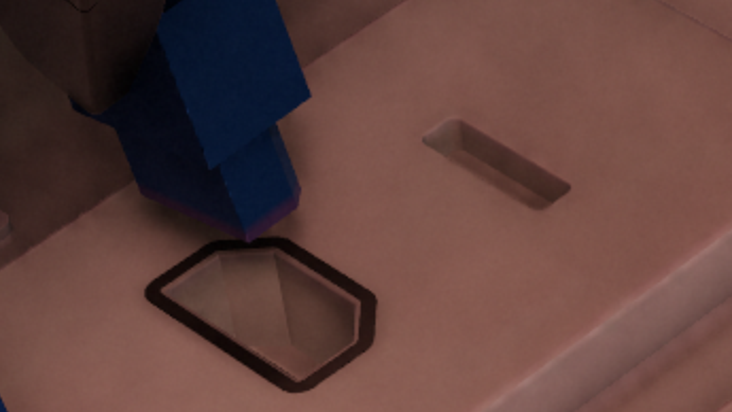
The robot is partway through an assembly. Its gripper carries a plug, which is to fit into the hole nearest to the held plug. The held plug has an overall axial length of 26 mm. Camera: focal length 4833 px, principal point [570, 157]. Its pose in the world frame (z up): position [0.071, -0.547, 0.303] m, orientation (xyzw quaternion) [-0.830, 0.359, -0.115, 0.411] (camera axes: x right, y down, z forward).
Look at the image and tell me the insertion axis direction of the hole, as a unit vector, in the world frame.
[0.00, 0.00, -1.00]

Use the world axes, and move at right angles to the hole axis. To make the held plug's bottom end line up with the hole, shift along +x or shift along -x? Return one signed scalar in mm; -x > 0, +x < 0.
1.3

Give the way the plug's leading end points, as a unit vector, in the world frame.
[0.05, -0.20, -0.98]

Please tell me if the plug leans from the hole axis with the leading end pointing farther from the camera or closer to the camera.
closer

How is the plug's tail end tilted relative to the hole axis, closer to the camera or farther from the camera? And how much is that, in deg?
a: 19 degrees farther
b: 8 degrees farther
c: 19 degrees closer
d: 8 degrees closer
b

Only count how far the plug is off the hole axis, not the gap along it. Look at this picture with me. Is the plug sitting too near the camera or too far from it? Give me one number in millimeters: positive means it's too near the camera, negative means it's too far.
-5.6 mm

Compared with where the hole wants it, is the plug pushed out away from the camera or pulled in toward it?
Pushed out

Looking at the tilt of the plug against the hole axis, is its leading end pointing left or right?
right

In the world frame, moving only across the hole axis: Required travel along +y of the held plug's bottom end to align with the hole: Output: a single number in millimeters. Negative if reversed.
-5.9

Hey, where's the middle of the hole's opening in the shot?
[272, 304]

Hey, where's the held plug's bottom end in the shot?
[227, 194]

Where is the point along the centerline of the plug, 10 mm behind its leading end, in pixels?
[192, 105]

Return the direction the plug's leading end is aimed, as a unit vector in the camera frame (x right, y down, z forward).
[0.27, 0.80, 0.53]

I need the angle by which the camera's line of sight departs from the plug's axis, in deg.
59

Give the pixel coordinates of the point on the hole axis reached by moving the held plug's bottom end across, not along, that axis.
[258, 229]

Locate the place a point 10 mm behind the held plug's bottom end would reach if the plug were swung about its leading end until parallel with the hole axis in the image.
[210, 109]

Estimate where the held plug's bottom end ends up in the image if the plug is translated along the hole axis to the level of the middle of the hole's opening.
[241, 270]
